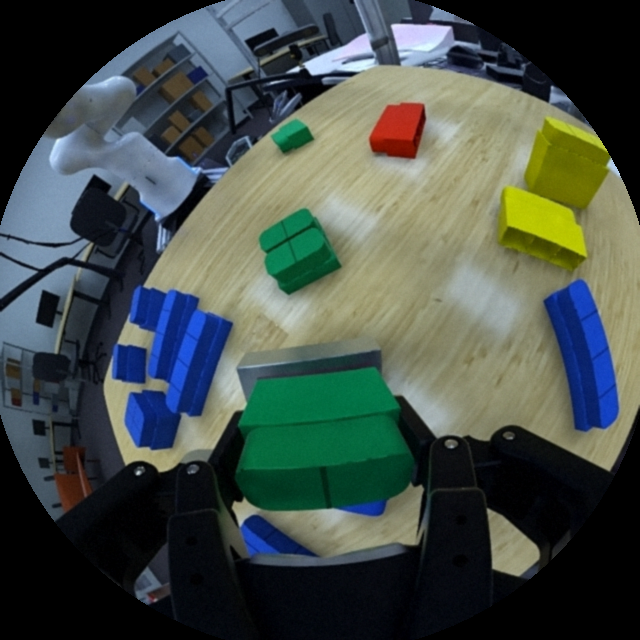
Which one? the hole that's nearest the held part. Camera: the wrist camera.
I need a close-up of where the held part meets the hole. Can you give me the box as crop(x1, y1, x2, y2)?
crop(160, 290, 460, 590)
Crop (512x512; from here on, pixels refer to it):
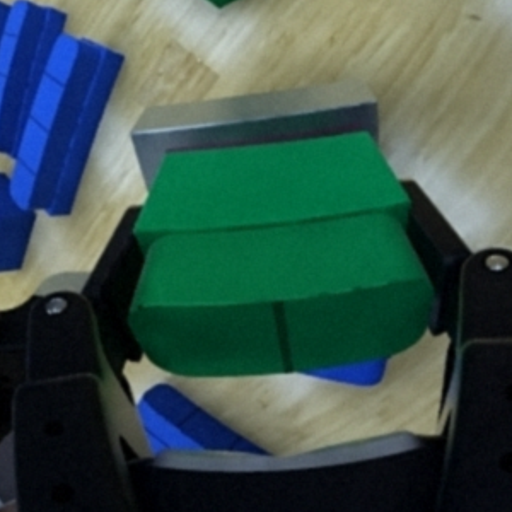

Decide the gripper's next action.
Move the held part 13 mm farther from the camera. Then slide it straight in.

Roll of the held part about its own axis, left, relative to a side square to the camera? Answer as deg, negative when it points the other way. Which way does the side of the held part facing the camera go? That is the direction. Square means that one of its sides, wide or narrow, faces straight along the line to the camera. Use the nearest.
2

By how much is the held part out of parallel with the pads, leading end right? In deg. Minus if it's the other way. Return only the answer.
0
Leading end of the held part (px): (271, 186)
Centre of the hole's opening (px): (269, 180)
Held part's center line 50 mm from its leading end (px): (281, 310)
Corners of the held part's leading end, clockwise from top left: (163, 152), (369, 130), (368, 211), (184, 231)
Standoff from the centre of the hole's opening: 25 mm
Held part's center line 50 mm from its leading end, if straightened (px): (283, 312)
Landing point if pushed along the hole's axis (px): (268, 149)
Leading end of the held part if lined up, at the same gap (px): (272, 219)
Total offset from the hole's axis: 14 mm
